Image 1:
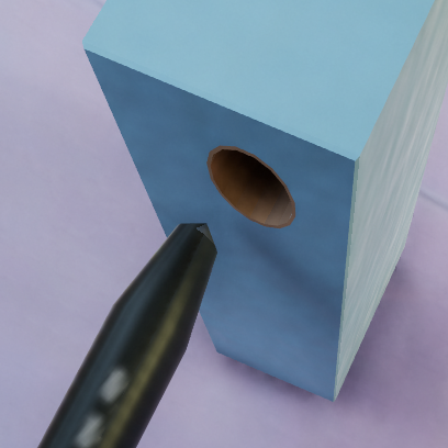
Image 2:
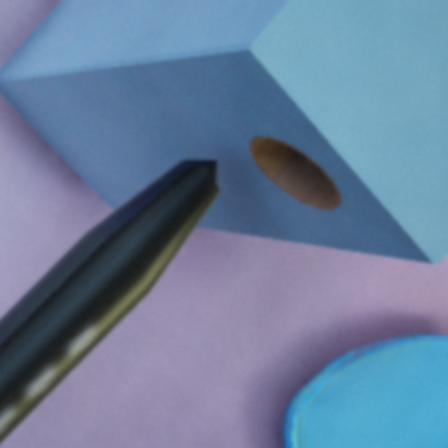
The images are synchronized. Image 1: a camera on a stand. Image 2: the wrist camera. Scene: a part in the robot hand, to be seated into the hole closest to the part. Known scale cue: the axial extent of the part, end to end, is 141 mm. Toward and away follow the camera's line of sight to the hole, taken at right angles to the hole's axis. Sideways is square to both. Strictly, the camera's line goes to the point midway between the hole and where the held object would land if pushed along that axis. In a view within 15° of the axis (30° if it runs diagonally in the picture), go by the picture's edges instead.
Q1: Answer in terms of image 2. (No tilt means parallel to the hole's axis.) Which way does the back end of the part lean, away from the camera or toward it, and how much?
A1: Away from the camera, 2 degrees.
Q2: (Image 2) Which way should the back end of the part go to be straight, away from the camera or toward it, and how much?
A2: Toward the camera, 2 degrees.
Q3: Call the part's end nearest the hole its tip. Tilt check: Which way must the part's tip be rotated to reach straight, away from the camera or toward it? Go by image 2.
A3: The tip must be rotated 2° away from the camera.
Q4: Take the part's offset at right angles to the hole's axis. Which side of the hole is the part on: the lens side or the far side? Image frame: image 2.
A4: the far side
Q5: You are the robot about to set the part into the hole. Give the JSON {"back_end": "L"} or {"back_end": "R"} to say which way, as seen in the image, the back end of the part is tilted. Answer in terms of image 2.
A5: {"back_end": "L"}
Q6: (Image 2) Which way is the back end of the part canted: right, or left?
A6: It's canted left.
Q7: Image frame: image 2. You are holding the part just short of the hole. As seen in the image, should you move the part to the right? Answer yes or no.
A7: Yes
